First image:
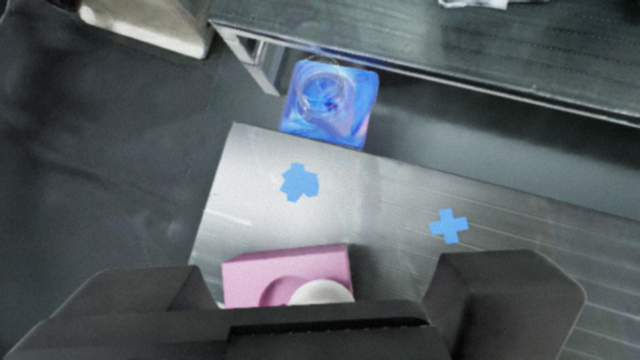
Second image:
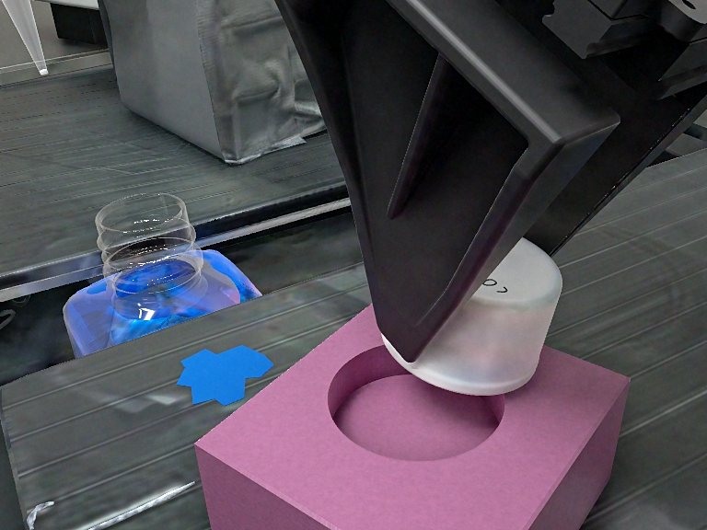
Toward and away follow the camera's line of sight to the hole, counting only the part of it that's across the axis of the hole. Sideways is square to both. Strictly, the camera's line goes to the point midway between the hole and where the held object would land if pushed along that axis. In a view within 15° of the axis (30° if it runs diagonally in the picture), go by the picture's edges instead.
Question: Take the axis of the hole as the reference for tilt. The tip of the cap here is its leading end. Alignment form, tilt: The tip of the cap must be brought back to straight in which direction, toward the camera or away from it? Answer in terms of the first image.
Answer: The tip must be brought back 5° away from the camera.
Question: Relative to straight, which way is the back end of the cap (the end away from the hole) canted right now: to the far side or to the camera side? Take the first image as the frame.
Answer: Far side
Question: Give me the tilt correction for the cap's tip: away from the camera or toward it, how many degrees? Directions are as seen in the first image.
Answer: Away from the camera, 5°
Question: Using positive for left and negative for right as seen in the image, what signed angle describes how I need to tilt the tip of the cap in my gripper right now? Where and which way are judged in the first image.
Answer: -10°
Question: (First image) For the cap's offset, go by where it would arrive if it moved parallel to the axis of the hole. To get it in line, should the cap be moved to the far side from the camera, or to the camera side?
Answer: To the far side from the camera, 9 mm.
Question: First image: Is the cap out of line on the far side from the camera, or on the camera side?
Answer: On the camera side, 9 mm.
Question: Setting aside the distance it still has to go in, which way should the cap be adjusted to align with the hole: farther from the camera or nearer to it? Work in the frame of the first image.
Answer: Farther
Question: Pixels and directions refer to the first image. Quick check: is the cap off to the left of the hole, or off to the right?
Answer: It's off to the right.
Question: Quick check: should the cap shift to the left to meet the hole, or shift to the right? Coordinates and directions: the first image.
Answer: It should shift to the left.
